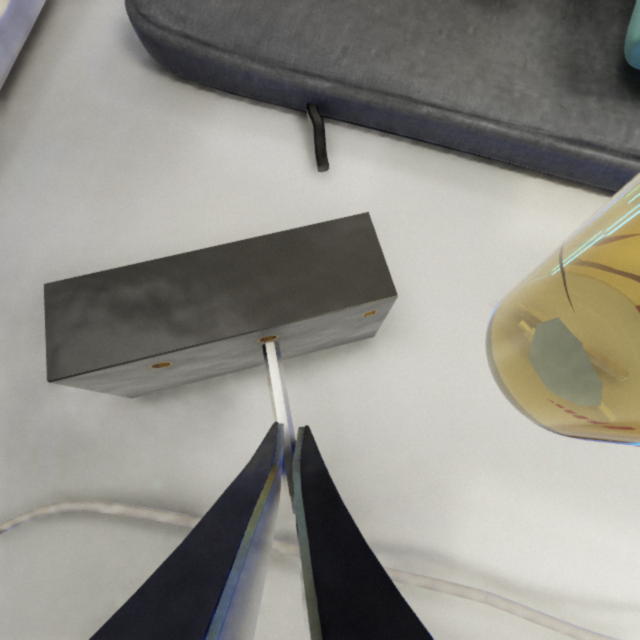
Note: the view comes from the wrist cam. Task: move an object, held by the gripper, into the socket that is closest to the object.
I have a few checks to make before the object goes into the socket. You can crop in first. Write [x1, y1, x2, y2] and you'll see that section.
[230, 310, 380, 460]
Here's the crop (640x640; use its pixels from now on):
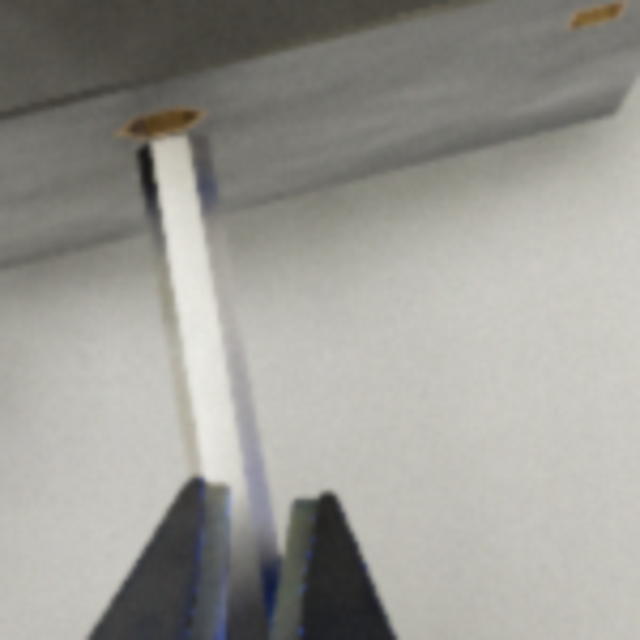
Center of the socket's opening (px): (162,123)
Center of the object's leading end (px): (172,143)
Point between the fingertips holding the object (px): (242,514)
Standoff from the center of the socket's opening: 0.0026 m
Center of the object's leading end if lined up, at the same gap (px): (169,155)
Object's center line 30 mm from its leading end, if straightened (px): (263,547)
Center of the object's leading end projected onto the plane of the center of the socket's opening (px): (165,111)
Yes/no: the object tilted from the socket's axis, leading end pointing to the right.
Yes
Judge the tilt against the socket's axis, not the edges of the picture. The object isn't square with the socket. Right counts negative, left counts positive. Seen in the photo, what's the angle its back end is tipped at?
3°
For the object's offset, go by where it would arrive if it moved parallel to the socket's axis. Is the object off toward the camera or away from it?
toward
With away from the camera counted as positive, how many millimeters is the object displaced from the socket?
-3.0 mm
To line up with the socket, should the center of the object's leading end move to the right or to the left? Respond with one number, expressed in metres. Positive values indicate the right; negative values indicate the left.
-0.0004
